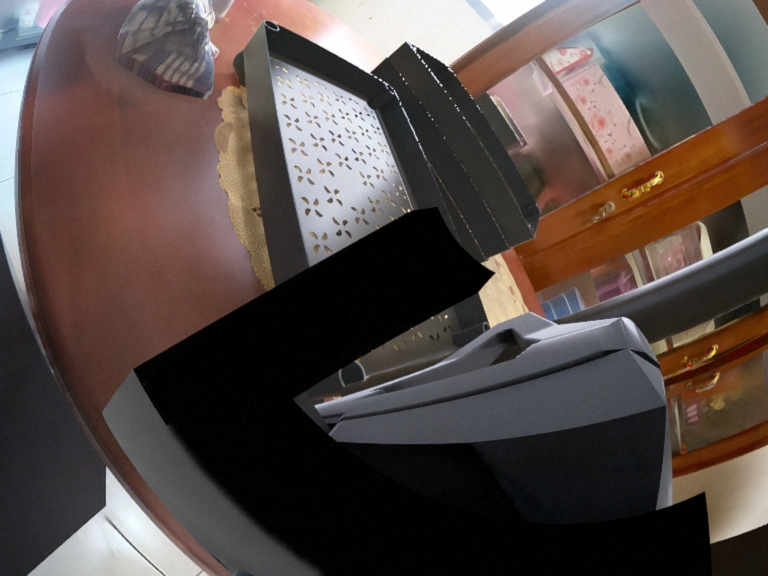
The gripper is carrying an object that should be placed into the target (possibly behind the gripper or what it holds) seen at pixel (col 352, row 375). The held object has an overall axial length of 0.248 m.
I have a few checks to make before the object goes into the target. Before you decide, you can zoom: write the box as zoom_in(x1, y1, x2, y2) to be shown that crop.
zoom_in(280, 350, 410, 480)
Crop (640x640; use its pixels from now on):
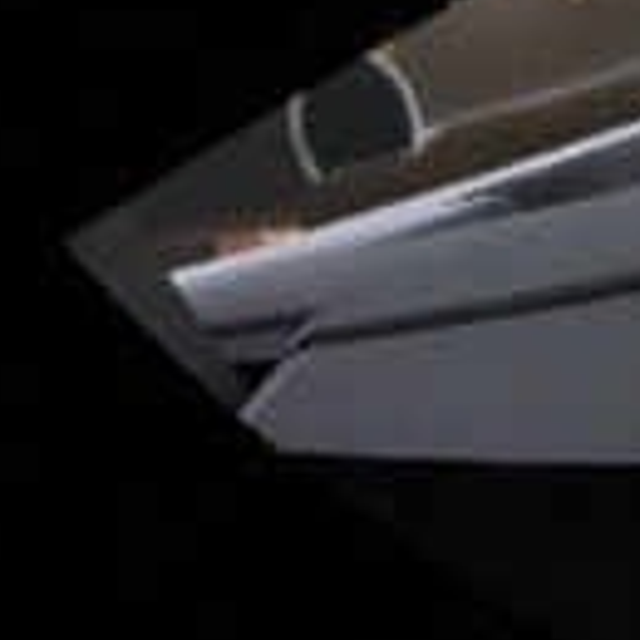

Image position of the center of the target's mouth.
(358, 126)

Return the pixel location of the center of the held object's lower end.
(353, 235)

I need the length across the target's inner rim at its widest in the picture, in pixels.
140 px

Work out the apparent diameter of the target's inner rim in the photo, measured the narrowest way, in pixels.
103 px

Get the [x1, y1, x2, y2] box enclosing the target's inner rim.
[302, 57, 410, 195]

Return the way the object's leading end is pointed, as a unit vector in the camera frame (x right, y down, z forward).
[-0.72, 0.35, 0.60]

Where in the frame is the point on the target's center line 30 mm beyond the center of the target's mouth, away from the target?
(584, 62)

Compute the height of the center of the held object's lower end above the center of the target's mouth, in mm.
1.3 mm

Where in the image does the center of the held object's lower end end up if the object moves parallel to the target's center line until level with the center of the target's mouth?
(344, 237)

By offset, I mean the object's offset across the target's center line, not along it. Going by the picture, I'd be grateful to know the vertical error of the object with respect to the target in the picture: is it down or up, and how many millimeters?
Down, 10.3 mm

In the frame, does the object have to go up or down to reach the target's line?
It has to go up in the frame.

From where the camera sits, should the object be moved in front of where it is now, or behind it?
behind
